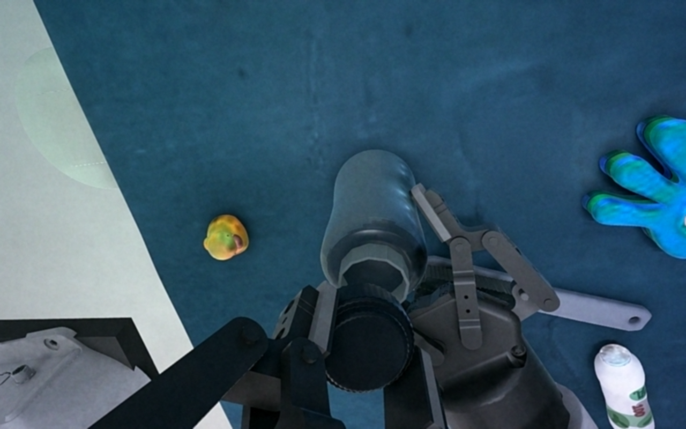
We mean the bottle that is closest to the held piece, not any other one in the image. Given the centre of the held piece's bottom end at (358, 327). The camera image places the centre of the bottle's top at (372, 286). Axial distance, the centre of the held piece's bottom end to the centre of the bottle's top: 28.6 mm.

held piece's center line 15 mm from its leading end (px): (363, 346)
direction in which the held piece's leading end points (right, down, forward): [-0.08, -0.18, 0.98]
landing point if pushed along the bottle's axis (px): (361, 285)
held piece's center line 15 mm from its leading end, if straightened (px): (356, 356)
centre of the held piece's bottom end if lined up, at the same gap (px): (371, 329)
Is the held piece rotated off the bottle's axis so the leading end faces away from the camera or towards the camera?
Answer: away
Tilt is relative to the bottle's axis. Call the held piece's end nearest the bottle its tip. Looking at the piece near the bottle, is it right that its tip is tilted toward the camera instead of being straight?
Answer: No
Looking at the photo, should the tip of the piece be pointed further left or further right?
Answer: It should be pointed further right.
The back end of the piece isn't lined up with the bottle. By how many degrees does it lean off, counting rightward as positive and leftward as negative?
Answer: +9°
